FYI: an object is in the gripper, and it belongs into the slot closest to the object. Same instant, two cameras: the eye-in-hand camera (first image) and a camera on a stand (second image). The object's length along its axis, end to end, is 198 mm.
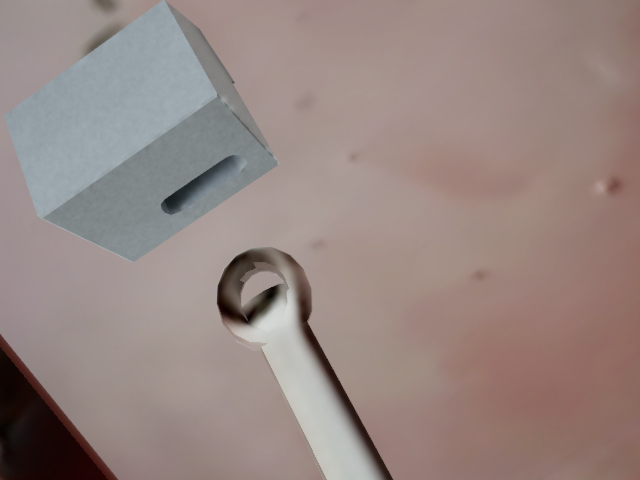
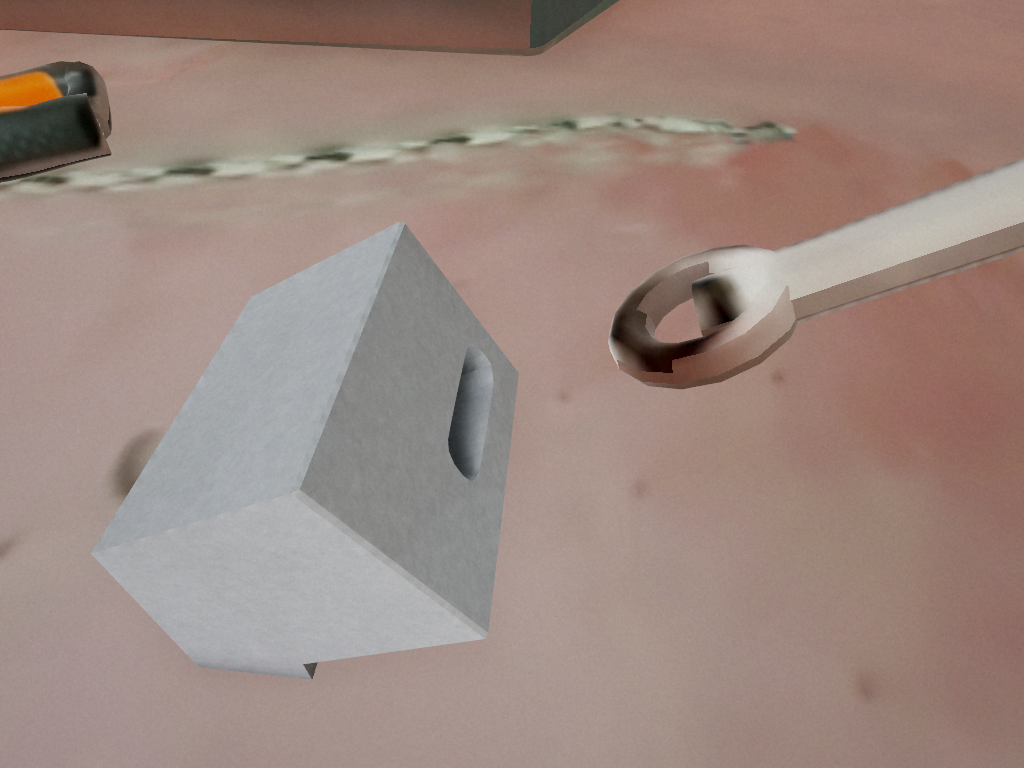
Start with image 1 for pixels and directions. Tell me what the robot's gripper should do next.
Shift the object 2.8 mm to the far side. Then slide it straight in.
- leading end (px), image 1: (239, 253)
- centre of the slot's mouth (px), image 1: (203, 185)
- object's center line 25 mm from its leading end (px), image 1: (278, 329)
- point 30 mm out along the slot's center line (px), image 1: (243, 265)
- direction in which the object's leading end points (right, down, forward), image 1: [-0.46, -0.78, 0.43]
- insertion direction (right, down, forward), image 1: [-0.45, -0.78, 0.43]
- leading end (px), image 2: (608, 345)
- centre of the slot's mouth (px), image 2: (473, 407)
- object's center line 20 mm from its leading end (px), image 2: (733, 303)
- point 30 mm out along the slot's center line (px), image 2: (628, 356)
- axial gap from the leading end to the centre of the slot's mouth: 27.7 mm
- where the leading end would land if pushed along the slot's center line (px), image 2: (466, 394)
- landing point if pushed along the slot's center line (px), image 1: (202, 179)
